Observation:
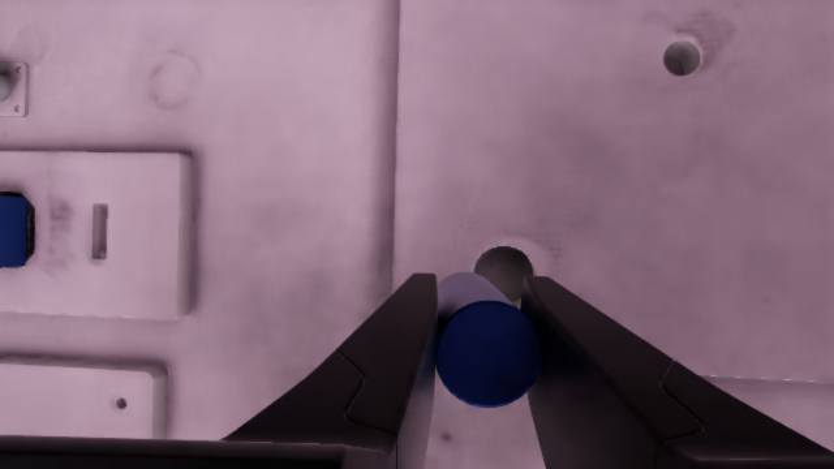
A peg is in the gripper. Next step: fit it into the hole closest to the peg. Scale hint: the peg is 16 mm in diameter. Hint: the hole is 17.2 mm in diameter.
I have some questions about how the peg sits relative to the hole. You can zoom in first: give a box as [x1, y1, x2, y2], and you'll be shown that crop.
[360, 190, 590, 420]
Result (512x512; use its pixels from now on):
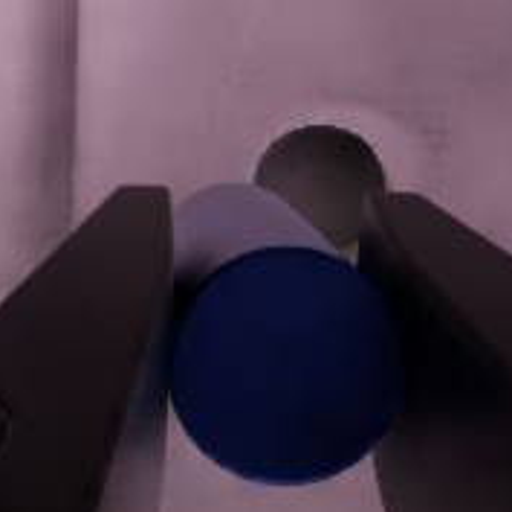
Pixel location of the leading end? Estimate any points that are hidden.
[232, 260]
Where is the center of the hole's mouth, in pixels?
[320, 195]
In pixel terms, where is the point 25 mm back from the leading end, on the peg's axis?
[253, 302]
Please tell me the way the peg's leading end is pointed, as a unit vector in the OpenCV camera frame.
[0.00, -0.03, 1.00]
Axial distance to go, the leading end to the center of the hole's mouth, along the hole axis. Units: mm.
Hard to tell when looking along the axis: probably 21 to 39 mm. A look from the side would settle it.
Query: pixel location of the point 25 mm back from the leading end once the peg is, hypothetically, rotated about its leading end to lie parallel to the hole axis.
[218, 295]
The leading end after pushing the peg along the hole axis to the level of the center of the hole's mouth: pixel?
[243, 232]
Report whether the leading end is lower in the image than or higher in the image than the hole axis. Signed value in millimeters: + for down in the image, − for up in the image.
4.7
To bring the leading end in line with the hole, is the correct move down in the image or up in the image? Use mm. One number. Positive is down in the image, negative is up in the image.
-4.7
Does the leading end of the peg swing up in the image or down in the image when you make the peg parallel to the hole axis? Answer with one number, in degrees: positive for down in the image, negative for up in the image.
1
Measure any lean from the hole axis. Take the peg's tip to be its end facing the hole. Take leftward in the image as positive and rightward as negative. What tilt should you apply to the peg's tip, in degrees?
-7°
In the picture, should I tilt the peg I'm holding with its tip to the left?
No
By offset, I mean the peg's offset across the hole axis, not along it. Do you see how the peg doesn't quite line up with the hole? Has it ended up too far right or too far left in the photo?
It's ended up too far left.
